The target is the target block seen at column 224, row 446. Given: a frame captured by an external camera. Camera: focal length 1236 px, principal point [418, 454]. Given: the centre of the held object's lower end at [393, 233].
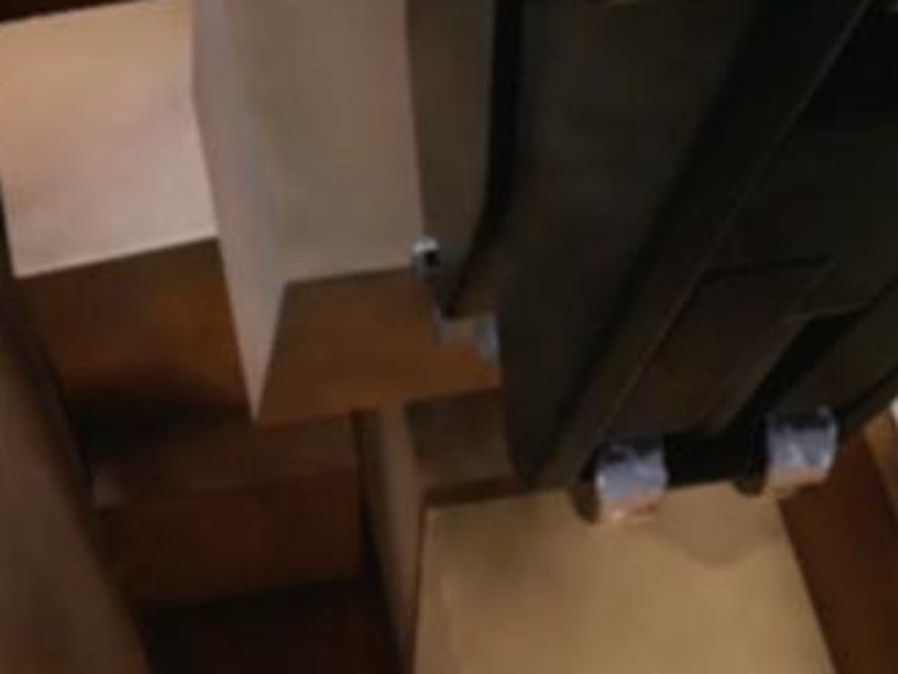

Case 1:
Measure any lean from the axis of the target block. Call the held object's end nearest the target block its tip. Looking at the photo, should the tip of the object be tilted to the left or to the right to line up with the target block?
To the right.

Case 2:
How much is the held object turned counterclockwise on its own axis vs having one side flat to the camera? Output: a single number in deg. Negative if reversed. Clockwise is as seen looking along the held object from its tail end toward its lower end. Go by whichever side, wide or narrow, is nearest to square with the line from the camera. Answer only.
33

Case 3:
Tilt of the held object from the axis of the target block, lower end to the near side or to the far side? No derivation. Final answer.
Far side

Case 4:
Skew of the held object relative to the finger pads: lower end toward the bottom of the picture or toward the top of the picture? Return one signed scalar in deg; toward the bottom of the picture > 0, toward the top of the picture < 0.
1

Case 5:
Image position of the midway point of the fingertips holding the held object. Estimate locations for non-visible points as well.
[455, 100]

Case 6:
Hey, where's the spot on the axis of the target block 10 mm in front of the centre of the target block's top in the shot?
[218, 422]

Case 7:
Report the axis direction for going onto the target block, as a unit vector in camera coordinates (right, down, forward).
[-0.03, 0.48, 0.88]

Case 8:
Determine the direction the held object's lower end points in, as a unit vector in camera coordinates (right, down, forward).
[-0.21, 0.27, 0.94]

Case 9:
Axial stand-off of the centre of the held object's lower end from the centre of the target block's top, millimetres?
65.1 mm

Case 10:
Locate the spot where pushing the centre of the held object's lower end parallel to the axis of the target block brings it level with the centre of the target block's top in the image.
[389, 431]

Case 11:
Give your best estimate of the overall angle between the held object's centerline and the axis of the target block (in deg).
16 degrees
